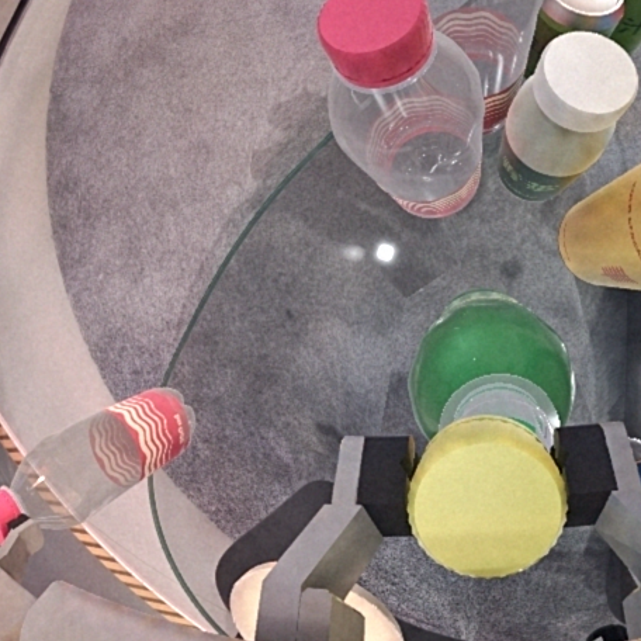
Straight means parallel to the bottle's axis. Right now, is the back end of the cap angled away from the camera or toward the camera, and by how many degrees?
Toward the camera, 10 degrees

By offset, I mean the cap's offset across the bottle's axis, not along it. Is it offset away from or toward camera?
Away

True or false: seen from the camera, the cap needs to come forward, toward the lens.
True

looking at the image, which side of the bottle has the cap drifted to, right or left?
left

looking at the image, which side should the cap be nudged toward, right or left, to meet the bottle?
right

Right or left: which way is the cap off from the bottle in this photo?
It's off to the left.
